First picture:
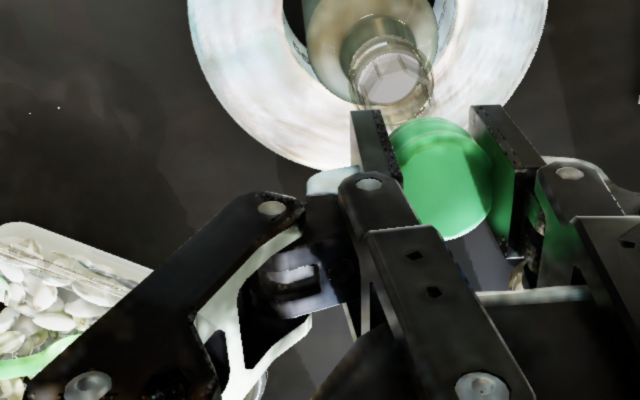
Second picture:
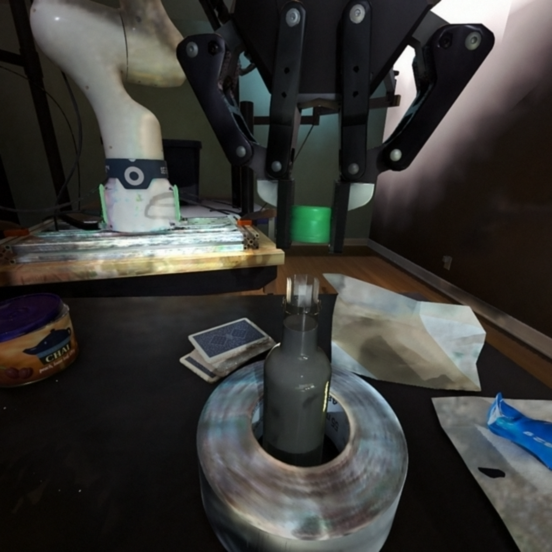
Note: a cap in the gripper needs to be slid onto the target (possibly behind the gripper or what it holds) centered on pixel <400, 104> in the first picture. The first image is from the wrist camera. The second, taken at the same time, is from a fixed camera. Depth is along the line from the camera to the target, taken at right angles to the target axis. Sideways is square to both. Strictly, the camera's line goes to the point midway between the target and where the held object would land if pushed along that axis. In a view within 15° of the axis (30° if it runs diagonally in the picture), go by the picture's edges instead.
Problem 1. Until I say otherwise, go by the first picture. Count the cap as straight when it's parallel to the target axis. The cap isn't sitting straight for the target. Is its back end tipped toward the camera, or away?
Toward

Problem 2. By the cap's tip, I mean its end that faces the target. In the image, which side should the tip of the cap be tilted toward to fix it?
Right

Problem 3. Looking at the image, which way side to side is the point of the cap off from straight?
Left

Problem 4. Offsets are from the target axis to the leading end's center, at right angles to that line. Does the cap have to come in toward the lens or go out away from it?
in

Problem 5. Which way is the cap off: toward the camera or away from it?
Away from the camera, 6.6 mm.
